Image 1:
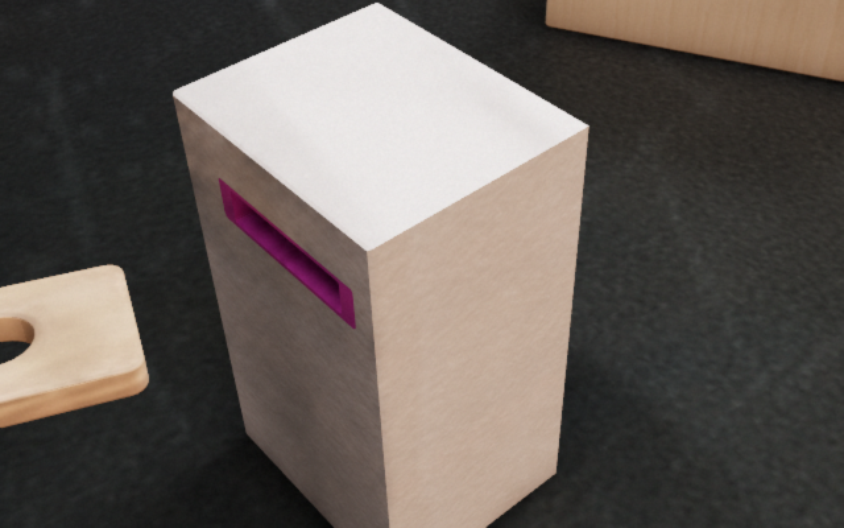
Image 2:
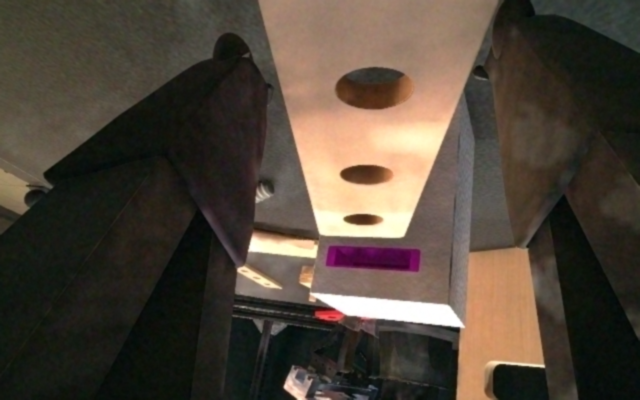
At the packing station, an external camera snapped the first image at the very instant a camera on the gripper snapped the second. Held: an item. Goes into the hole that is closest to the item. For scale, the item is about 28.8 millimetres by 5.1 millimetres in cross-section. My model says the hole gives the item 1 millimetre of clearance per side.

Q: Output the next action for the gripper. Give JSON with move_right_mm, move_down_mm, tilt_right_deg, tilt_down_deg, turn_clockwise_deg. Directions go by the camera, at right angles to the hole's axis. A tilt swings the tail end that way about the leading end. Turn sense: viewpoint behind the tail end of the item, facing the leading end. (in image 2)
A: {"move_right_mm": -4.4, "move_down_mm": 1.7, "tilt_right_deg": -19, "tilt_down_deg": -7, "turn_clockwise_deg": 6}
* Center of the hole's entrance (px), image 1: [284, 250]
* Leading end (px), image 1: [136, 322]
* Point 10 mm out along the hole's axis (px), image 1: [232, 278]
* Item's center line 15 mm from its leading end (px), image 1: [37, 345]
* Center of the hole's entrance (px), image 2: [371, 258]
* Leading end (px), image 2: [361, 229]
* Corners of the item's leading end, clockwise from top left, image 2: [321, 221], [402, 223], [402, 238], [321, 236]
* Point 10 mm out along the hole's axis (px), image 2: [363, 250]
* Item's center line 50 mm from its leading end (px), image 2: [365, 176]
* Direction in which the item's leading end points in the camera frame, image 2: [0.07, 0.32, 0.95]
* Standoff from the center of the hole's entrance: 25.8 mm
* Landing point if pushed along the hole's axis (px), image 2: [382, 252]
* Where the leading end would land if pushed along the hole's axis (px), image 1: [271, 249]
